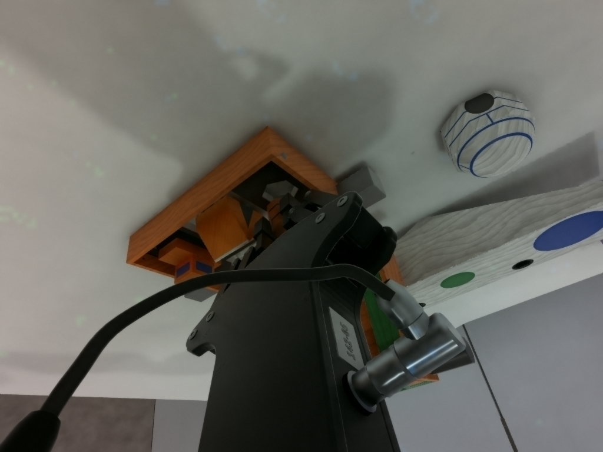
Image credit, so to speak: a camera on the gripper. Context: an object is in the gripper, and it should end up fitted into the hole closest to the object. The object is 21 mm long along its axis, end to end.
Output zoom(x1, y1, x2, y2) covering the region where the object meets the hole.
zoom(230, 160, 330, 260)
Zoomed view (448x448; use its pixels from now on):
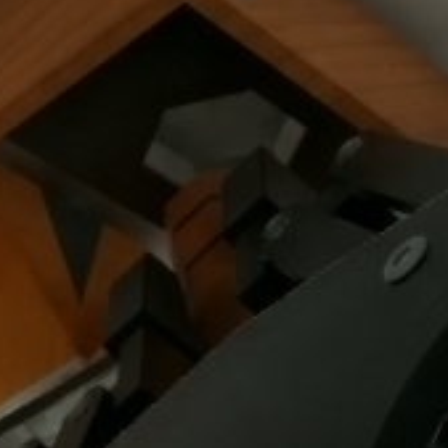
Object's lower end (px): (224, 216)
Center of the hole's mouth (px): (224, 147)
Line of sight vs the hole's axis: 49°
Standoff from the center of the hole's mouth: 2.5 mm
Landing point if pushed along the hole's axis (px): (221, 201)

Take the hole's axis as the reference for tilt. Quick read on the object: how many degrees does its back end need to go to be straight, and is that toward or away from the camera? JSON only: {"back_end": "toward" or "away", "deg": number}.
{"back_end": "away", "deg": 17}

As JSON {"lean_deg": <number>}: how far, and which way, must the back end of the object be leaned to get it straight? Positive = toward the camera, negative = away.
{"lean_deg": -17}

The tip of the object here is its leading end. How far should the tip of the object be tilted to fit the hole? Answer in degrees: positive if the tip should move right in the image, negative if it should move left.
+6°

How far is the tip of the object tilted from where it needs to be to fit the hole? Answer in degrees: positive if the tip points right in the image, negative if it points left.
-6°

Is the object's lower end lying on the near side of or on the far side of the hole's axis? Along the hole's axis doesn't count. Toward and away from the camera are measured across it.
Far side

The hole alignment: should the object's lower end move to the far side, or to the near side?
Near side
